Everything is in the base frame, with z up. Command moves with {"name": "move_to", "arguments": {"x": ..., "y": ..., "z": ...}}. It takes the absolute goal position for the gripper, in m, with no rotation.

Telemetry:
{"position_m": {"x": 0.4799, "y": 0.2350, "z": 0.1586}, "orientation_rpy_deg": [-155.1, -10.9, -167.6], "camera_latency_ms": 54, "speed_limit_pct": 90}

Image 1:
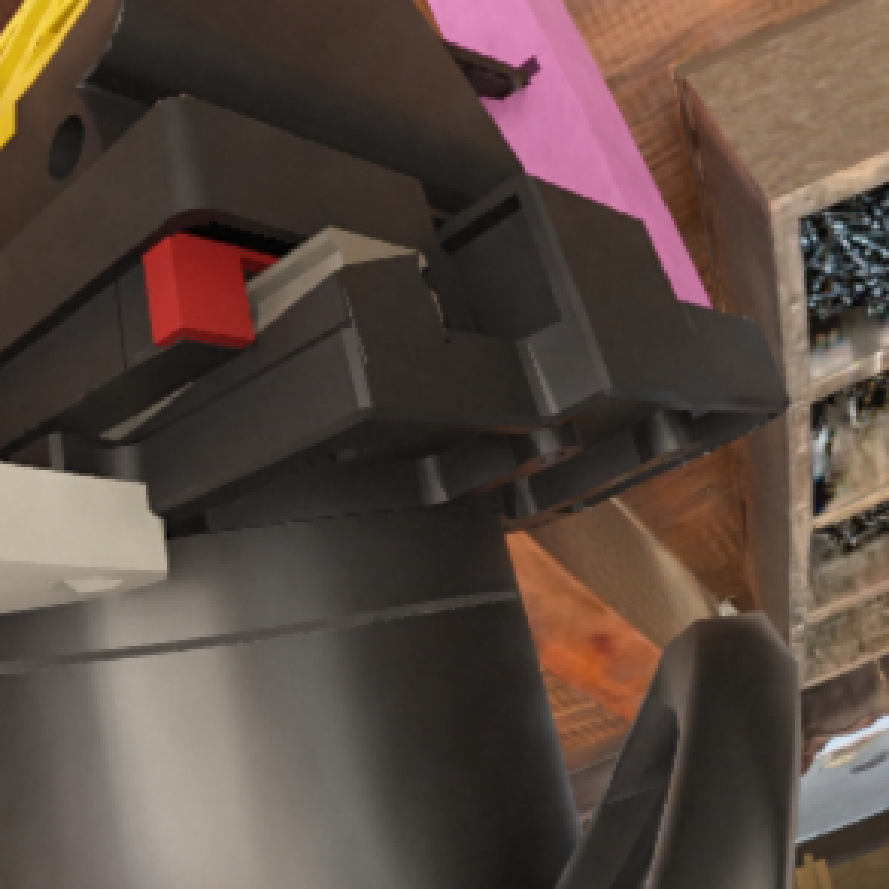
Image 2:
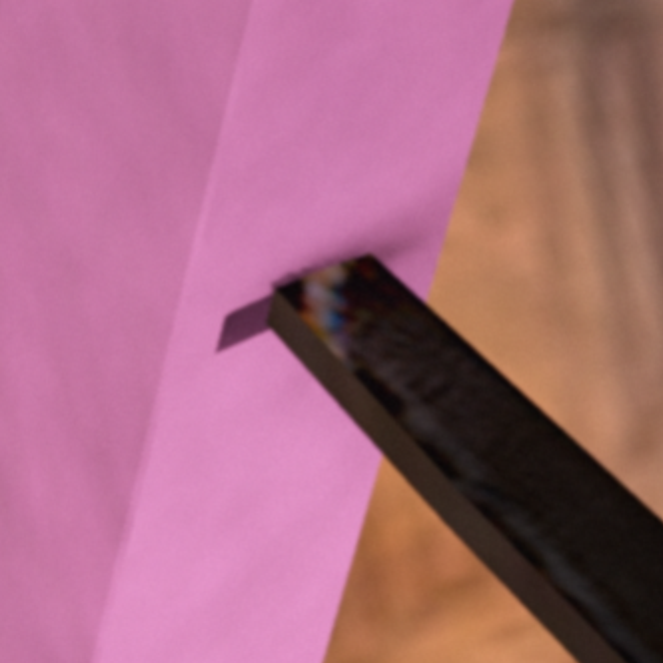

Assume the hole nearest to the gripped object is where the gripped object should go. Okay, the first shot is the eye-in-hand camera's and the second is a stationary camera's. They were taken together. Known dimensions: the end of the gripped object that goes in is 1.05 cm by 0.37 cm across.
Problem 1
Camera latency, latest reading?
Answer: 54 ms
